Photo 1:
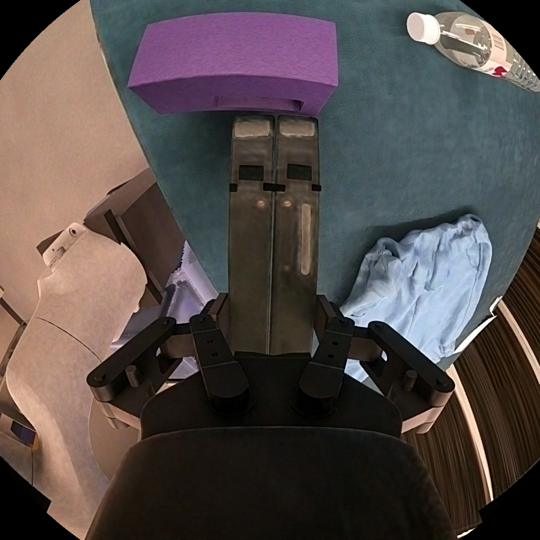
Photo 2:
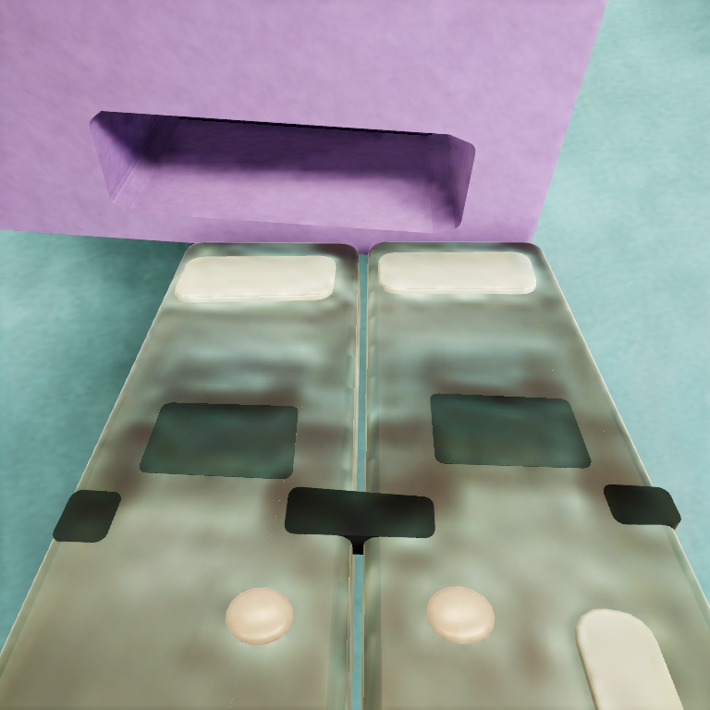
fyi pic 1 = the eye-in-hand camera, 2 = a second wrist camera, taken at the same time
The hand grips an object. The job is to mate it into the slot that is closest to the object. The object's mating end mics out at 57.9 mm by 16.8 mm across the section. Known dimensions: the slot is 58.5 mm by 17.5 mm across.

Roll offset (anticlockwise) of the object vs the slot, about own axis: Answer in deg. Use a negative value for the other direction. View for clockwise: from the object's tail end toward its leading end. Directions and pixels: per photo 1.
+4

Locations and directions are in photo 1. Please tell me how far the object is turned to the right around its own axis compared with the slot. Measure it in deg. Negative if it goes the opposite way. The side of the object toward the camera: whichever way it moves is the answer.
-4

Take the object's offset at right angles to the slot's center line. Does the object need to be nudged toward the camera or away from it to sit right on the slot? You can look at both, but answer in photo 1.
Toward it

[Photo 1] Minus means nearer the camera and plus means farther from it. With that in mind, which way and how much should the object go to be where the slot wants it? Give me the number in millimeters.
-15 mm

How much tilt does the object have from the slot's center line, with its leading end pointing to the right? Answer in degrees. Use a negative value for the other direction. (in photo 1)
-2

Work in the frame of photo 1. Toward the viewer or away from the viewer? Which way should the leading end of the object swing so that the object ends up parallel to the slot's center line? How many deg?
7° toward

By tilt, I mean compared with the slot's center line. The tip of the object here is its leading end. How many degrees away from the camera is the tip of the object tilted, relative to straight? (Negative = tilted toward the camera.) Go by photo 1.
7°
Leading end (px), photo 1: [275, 118]
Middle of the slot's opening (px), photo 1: [256, 102]
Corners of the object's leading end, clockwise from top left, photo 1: [234, 113], [317, 116], [314, 126], [237, 123]
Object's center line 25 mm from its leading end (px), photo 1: [274, 149]
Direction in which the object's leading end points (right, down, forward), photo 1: [0.03, -0.99, -0.15]
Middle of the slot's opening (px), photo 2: [284, 176]
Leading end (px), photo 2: [363, 276]
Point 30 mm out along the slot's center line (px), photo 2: [251, 301]
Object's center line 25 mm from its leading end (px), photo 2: [361, 372]
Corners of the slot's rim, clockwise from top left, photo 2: [84, 109], [478, 136], [458, 235], [114, 211]
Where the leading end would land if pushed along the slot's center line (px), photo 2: [364, 258]
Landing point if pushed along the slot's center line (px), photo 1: [276, 112]

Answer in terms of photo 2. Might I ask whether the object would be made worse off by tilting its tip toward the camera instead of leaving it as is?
No

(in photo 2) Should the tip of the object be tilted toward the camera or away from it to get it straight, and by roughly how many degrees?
Toward the camera, 7°

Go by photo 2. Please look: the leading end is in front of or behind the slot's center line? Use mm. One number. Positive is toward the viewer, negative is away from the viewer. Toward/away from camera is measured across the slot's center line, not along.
-13

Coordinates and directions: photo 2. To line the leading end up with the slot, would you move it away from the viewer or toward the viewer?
Toward
